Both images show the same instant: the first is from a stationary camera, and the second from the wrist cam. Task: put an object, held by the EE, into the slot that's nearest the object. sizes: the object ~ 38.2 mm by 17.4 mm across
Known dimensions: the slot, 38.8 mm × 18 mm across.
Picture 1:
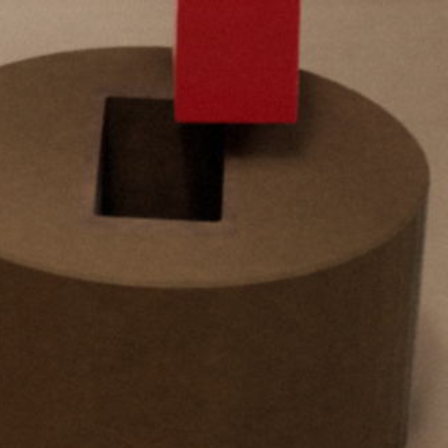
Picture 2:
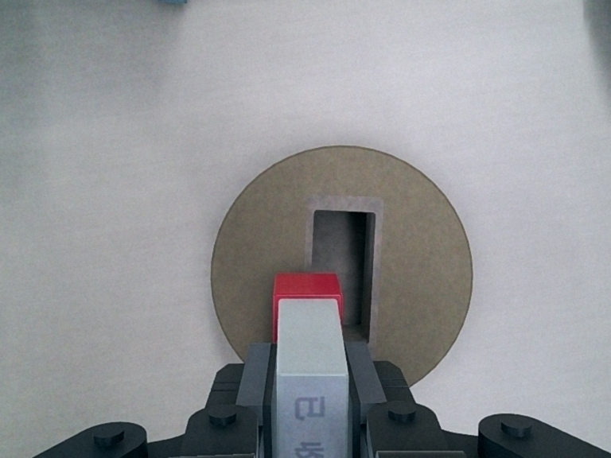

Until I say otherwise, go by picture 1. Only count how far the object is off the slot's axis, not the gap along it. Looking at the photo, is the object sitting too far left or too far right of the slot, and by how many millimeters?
Too far right, 9.7 mm
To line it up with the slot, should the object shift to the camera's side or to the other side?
the camera's side
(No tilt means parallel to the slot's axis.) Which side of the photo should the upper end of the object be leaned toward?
The right.
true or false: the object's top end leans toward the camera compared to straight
false
